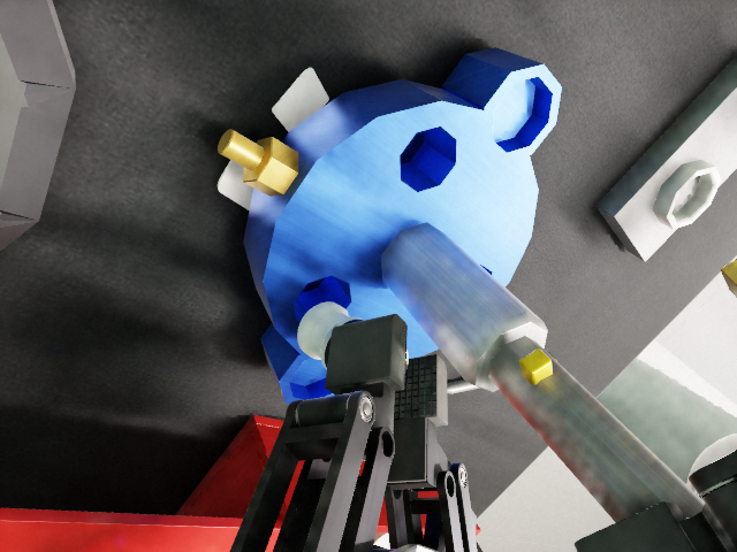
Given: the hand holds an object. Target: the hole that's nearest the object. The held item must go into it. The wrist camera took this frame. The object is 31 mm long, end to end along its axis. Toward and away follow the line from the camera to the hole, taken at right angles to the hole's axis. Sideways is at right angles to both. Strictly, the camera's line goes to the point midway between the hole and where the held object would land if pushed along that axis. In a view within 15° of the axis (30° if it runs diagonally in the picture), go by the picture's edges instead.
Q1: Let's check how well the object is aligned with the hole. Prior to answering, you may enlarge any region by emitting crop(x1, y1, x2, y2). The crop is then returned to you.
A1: crop(240, 230, 390, 380)
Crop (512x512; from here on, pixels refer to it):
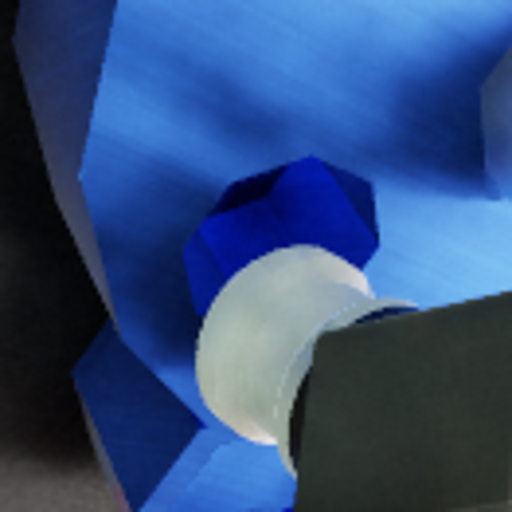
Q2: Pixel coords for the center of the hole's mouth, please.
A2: (285, 247)
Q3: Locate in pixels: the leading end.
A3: (271, 332)
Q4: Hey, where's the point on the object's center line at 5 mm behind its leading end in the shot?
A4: (303, 354)
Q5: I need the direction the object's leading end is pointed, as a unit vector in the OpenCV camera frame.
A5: [-0.63, -0.32, 0.70]
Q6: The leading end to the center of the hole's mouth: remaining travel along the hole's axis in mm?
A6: 5 mm
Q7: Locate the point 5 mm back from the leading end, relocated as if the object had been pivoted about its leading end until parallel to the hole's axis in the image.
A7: (291, 366)
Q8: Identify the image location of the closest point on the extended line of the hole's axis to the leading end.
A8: (304, 279)
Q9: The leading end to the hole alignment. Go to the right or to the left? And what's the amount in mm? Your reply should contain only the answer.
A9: right, 5 mm
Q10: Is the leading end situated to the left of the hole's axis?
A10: yes
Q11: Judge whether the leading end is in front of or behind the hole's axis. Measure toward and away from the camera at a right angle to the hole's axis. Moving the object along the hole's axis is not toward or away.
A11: behind
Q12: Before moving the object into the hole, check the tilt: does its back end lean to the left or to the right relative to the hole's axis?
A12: right
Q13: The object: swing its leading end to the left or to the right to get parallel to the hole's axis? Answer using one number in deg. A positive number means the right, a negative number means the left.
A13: 17
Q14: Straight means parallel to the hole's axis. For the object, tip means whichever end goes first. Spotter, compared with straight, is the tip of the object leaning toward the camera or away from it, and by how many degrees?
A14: Away from the camera, 4°
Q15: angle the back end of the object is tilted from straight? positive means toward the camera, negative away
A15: +4°
